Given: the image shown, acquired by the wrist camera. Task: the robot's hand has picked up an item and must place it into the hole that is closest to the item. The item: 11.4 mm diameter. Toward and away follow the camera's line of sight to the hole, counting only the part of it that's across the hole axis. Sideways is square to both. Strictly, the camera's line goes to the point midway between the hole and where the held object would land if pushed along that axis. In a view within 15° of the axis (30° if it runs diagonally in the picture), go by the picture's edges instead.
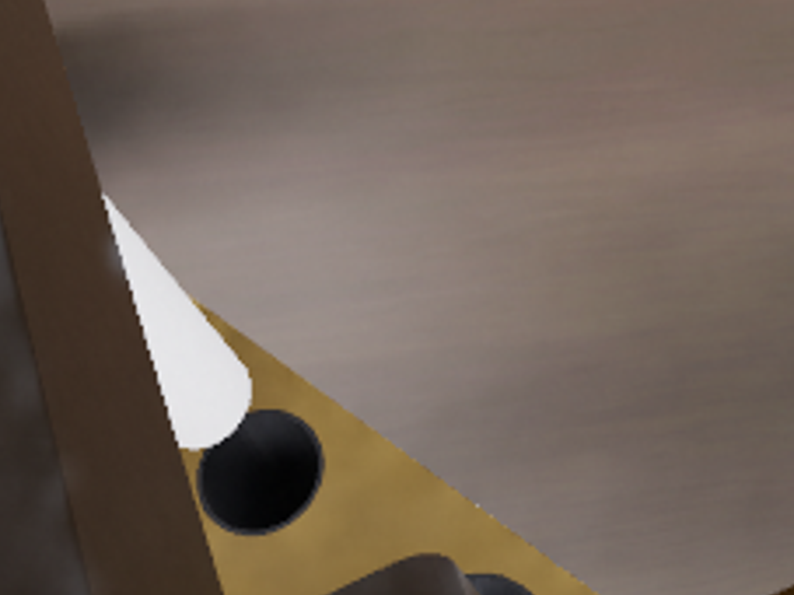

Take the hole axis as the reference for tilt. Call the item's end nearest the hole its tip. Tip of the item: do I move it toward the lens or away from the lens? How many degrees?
Away from the lens, 7°

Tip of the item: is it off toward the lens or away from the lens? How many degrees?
Toward the lens, 7°

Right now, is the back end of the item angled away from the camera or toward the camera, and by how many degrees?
Away from the camera, 7 degrees

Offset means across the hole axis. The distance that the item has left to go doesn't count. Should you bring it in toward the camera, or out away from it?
In toward the camera

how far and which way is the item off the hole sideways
1 mm left

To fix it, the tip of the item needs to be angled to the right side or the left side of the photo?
It needs to be angled to the left side.
